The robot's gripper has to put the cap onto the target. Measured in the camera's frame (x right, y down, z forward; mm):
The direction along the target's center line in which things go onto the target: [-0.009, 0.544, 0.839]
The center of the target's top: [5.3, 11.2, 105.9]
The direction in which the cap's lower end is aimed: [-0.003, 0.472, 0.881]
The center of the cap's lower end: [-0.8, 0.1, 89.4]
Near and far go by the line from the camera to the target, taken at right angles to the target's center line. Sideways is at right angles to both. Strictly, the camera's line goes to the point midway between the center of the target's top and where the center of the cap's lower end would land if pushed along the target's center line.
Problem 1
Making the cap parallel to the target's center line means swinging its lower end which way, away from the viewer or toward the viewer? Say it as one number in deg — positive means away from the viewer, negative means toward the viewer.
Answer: -5
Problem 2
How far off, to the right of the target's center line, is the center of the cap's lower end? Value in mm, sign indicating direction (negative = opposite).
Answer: -6.3
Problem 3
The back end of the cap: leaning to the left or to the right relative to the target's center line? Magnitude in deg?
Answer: 0 deg
